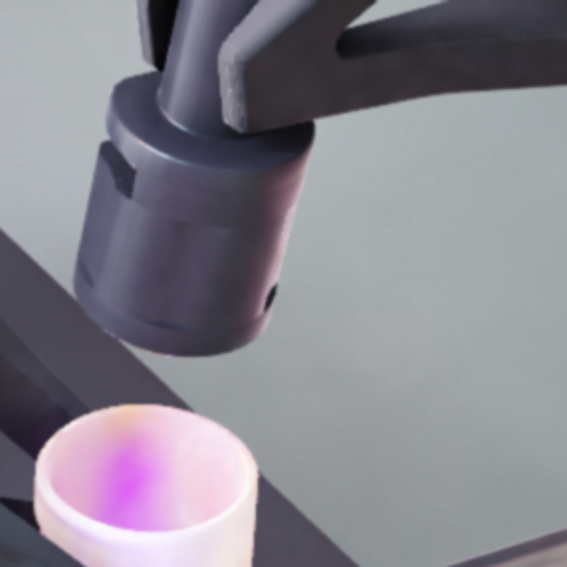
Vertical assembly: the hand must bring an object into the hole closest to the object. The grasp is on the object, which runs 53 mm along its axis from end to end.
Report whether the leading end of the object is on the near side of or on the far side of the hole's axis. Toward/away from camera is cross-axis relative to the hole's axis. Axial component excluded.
Far side
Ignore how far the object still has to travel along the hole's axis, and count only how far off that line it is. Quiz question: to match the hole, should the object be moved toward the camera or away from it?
Toward it
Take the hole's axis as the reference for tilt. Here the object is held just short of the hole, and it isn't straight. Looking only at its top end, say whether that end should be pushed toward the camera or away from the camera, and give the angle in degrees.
Away from the camera, 2°
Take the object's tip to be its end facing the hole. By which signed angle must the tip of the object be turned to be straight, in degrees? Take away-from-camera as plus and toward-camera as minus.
-2°
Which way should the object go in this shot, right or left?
It should go left.
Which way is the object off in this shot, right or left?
It's off to the right.
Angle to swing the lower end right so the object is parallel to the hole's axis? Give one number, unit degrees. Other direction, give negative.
8
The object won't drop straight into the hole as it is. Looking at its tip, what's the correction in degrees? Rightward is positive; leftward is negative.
+8°
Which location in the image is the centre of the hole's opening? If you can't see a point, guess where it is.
(147, 469)
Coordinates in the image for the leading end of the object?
(170, 299)
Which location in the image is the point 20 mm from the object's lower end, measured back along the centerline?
(197, 179)
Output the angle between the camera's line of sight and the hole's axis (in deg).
53
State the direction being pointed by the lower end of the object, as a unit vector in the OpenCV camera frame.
[-0.16, 0.73, 0.66]
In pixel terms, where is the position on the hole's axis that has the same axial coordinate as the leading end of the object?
(155, 303)
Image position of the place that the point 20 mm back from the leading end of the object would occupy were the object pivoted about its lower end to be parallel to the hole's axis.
(177, 174)
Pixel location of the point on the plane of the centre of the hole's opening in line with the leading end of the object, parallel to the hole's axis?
(161, 464)
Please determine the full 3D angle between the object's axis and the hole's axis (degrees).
8
